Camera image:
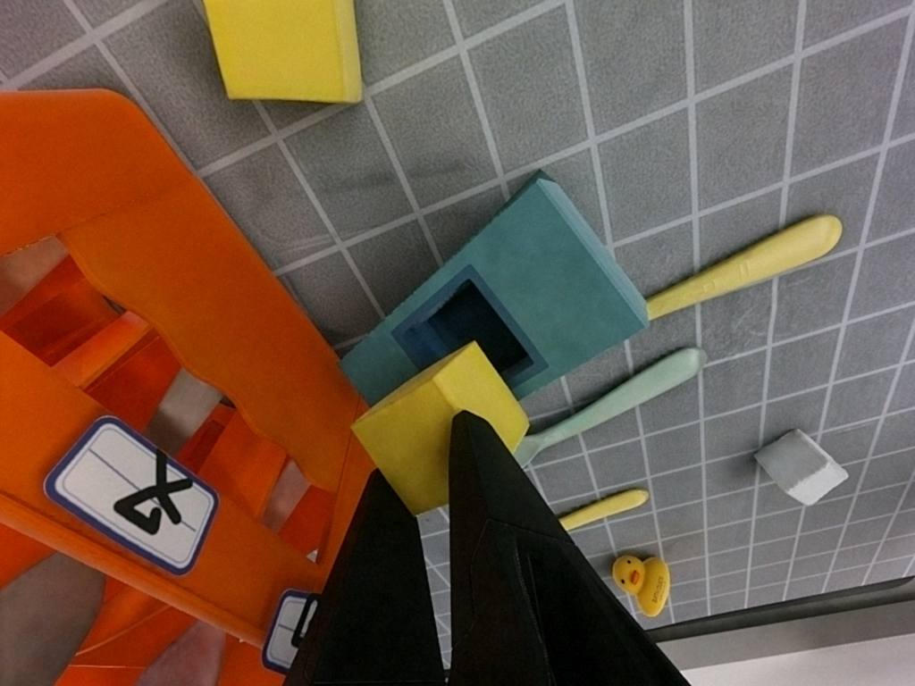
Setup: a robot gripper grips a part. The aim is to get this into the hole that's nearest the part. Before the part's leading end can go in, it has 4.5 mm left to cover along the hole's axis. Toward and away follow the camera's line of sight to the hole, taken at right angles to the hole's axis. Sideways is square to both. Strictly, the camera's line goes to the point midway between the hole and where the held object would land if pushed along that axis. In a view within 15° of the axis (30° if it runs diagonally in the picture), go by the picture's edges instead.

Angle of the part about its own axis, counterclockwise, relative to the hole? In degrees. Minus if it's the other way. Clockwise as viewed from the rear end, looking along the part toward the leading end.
-4
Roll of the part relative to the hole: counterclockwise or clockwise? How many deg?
4° clockwise
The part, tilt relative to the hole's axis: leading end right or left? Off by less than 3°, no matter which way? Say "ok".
ok
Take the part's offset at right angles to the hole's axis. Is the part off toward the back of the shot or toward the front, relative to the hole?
Toward the back
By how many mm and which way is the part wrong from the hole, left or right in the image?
13.3 mm right
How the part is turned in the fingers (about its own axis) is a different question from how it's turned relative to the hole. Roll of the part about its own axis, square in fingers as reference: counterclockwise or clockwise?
Clockwise
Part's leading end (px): (464, 401)
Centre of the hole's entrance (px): (463, 348)
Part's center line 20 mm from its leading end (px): (442, 430)
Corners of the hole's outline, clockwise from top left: (400, 334), (469, 276), (535, 363), (458, 410)
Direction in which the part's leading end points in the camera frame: [0.37, -0.32, 0.87]
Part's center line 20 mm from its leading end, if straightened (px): (441, 429)
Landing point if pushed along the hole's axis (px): (469, 395)
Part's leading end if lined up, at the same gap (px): (458, 352)
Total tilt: 1°
